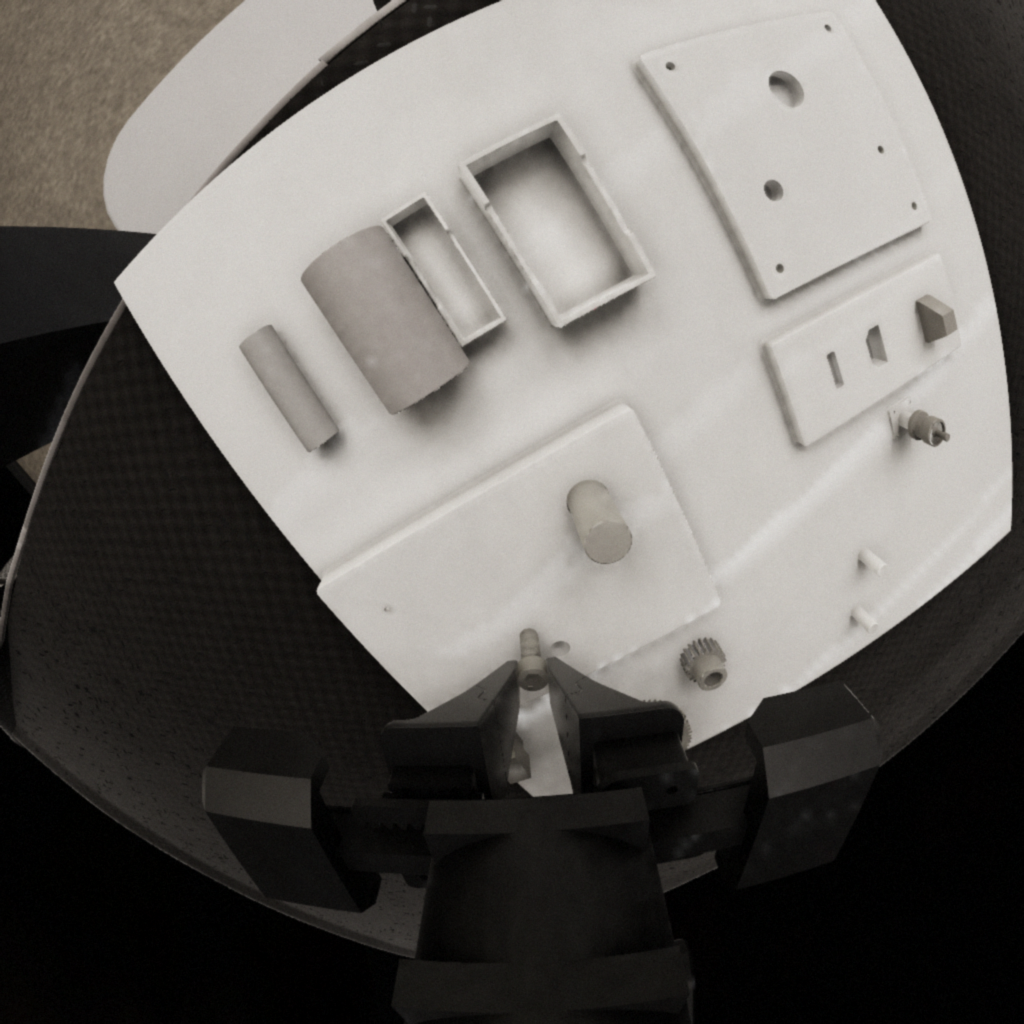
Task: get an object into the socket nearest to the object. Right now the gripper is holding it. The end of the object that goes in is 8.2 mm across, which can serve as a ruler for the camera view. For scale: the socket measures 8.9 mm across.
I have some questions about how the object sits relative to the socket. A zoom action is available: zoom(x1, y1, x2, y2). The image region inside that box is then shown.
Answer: zoom(460, 570, 620, 730)
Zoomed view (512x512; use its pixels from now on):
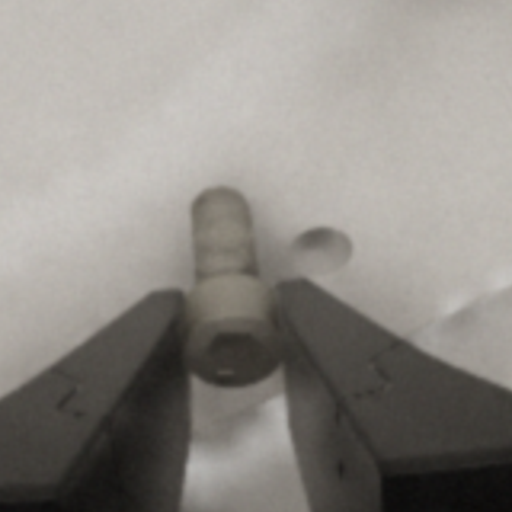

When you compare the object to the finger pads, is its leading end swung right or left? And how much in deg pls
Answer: Left, 2°

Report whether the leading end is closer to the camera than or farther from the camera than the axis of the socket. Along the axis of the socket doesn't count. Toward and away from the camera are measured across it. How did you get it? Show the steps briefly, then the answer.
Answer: Leading end at (220, 209), socket at (320, 253)
Gap along the axis ≈ 1.5 mm
Pushed straight in, it lands at (219, 202)
Its miss has a component of 66.1 px closer to the camera
Scale that way ≈ 5.5 px/mm
Offset = 66.1 / 5.5 = 12.0 mm
=> Closer
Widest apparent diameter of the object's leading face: 60 px
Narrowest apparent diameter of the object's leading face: 46 px
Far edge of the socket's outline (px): (323, 276)
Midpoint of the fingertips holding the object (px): (241, 307)
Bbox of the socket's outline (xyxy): [288, 228, 351, 277]
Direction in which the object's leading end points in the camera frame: [-0.04, -0.42, 0.91]
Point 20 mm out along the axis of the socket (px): (339, 348)
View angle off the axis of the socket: 40°
